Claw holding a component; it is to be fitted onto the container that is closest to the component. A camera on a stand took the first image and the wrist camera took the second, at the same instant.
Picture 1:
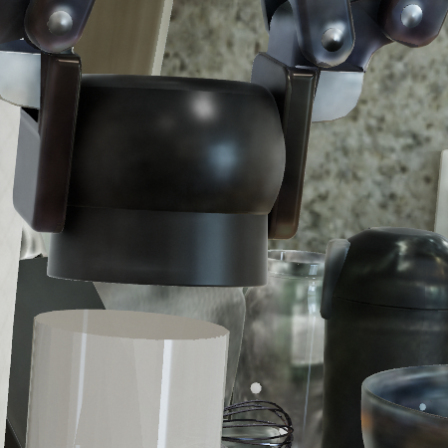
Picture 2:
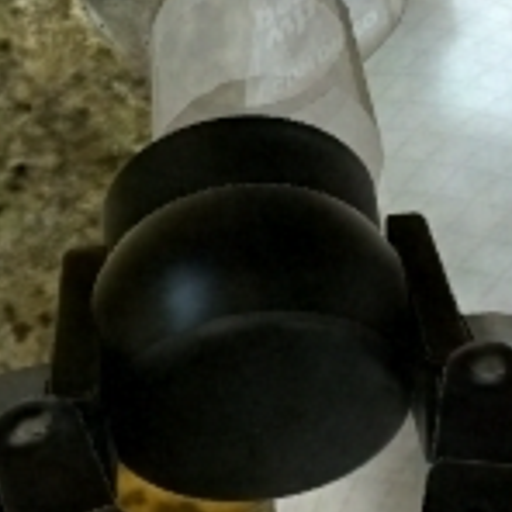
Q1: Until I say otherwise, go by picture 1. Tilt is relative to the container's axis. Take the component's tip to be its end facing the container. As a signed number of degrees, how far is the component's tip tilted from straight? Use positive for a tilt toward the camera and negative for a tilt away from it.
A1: +4°
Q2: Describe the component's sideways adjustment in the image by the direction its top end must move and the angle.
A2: Right, 2°
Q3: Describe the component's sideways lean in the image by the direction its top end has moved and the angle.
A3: Left, 2°
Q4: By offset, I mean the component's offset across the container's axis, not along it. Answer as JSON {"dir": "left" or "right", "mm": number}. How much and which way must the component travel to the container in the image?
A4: {"dir": "left", "mm": 4.7}
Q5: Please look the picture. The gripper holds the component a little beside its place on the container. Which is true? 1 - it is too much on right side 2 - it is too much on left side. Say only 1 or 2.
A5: 1
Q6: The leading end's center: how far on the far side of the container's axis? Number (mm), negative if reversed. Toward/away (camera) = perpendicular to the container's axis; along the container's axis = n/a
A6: 4.0
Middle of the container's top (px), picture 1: (132, 324)
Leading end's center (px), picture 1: (157, 280)
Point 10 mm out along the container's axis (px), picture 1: (135, 277)
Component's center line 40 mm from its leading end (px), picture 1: (165, 94)
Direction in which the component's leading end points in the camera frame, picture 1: [-0.05, 1.00, 0.09]
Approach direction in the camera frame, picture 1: [-0.08, 0.98, 0.16]
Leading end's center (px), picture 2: (241, 216)
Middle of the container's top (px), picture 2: (269, 169)
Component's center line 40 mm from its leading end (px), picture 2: (260, 410)
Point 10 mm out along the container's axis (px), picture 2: (273, 205)
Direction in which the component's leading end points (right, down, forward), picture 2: [-0.16, -0.65, 0.75]
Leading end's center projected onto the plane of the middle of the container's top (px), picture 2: (238, 181)
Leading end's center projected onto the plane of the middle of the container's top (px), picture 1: (154, 323)
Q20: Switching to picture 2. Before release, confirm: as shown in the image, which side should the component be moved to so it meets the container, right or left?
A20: Right
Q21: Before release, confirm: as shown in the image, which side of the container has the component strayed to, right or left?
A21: Left
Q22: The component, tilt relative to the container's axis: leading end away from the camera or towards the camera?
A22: Towards
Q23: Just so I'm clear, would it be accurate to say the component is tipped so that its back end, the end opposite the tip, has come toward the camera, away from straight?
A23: No
